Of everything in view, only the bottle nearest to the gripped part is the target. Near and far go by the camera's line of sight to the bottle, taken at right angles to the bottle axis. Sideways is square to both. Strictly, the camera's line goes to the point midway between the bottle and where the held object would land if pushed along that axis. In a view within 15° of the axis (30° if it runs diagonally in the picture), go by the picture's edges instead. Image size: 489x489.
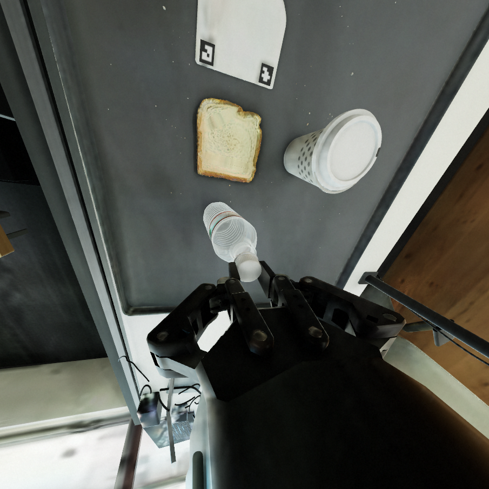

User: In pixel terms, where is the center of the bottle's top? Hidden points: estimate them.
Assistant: (245,256)
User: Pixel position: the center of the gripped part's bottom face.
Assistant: (245,263)
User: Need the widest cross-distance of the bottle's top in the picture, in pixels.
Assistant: 20 px
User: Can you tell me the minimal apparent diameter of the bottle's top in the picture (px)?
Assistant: 17 px
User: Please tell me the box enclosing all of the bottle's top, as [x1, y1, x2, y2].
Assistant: [235, 246, 254, 265]
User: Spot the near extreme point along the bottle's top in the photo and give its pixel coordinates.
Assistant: (240,248)
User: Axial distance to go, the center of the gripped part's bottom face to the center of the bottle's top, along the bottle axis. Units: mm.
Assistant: 11 mm
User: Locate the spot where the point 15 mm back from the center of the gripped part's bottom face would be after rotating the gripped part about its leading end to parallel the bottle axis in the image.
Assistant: (250,270)
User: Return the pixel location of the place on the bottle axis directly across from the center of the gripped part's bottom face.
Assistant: (248,260)
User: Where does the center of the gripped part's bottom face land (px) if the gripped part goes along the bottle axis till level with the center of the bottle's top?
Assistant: (242,258)
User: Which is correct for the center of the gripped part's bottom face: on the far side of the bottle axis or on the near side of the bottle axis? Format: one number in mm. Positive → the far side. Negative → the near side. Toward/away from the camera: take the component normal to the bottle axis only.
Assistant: 1
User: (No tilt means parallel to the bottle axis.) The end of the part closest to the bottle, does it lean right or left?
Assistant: It leans right.
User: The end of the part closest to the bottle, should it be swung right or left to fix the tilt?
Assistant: It should be swung left.
